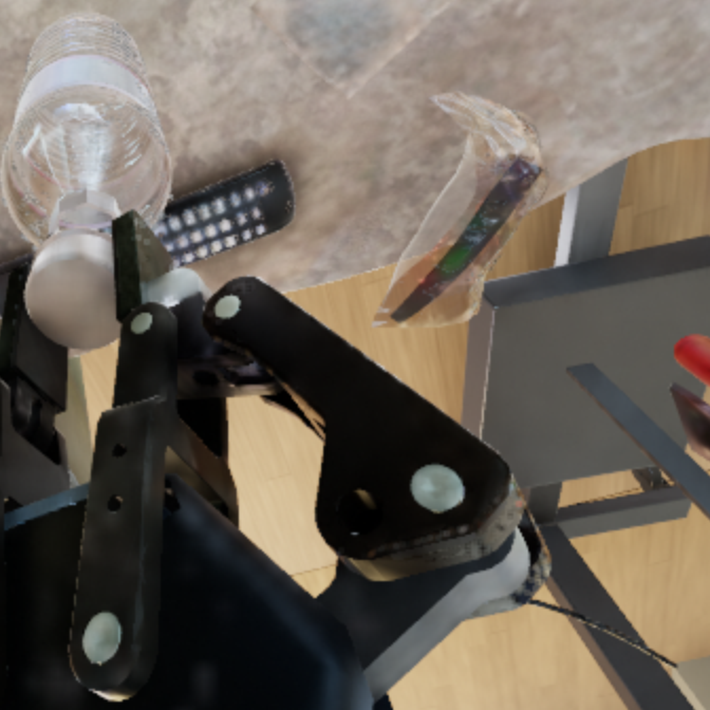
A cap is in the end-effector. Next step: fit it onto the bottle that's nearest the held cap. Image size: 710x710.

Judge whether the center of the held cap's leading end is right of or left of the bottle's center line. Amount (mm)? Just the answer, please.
left, 0.6 mm
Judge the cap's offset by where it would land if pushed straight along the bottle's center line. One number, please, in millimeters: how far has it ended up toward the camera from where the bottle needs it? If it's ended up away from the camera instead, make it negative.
+9.1 mm
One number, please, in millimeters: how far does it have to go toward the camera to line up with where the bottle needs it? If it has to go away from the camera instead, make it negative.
-9.1 mm
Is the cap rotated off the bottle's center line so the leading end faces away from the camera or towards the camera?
away
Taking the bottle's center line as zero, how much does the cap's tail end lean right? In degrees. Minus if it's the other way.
-13
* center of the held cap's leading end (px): (86, 277)
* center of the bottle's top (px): (87, 236)
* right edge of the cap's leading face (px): (143, 282)
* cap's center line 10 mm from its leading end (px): (78, 297)
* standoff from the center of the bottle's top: 36.0 mm
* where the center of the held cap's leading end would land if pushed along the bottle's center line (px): (84, 211)
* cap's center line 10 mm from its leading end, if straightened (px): (87, 300)
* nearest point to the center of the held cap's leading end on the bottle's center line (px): (89, 304)
